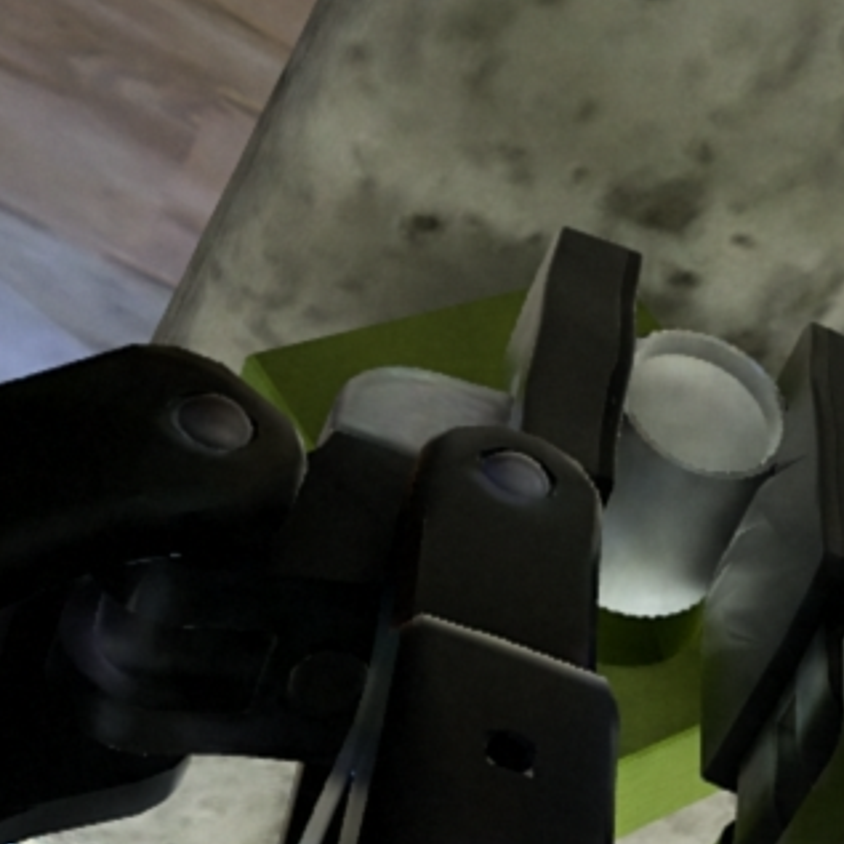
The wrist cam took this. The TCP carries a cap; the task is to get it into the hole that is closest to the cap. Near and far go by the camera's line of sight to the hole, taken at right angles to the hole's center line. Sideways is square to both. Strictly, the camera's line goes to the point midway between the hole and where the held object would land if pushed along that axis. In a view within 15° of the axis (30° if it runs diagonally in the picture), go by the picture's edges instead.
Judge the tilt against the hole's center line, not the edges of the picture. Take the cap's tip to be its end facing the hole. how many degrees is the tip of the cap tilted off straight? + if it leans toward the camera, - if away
-4°

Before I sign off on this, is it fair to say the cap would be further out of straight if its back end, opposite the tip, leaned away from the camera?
No

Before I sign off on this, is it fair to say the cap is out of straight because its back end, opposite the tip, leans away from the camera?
No

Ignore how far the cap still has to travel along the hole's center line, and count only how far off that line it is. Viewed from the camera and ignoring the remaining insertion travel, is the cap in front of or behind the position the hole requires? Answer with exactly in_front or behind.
in_front
